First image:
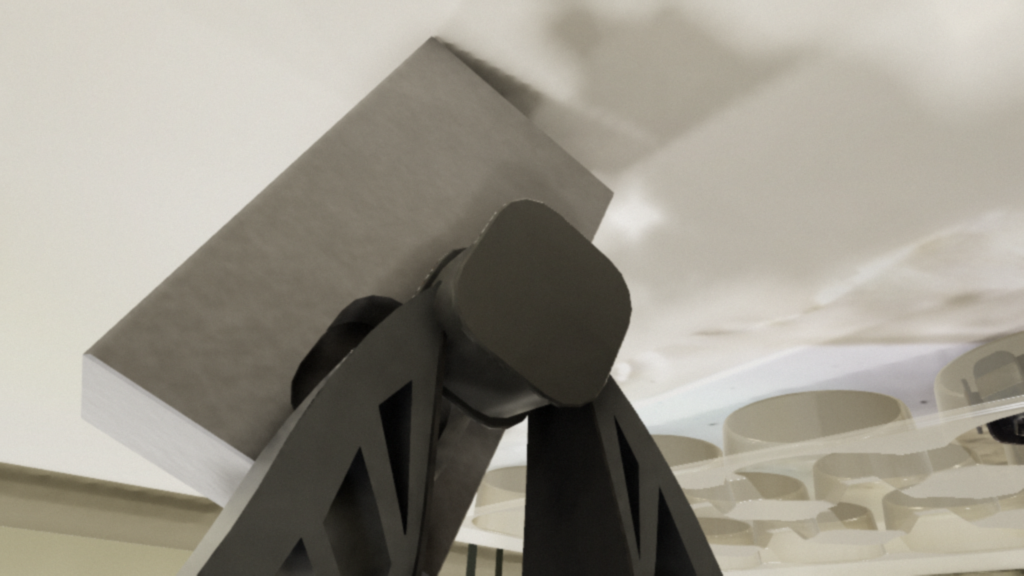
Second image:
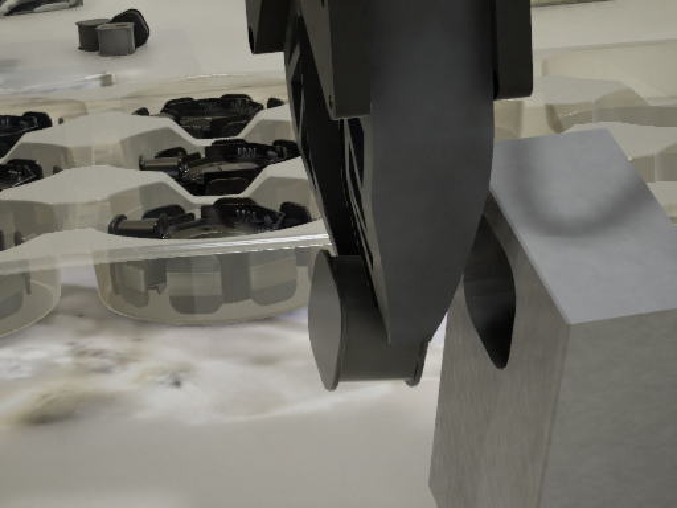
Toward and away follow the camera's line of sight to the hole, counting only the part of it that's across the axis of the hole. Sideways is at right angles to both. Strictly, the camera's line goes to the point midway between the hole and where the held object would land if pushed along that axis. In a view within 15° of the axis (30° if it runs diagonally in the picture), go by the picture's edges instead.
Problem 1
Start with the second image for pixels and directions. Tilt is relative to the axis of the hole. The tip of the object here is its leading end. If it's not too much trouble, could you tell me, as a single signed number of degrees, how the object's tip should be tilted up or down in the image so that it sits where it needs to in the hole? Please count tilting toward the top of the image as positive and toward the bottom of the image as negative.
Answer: +5.6°

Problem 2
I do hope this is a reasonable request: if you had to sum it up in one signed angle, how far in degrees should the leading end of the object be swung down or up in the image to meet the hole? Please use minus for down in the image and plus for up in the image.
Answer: +5.6°

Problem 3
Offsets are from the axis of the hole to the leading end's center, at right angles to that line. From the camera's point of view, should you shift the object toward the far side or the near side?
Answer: The near side

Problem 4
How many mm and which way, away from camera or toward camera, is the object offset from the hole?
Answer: 11 mm away from the camera.

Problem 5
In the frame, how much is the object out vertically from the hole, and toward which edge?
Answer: 3 mm, toward the bottom edge

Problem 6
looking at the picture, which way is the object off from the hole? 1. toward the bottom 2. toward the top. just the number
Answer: 1

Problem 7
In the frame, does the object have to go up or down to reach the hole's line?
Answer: It has to go up in the frame.
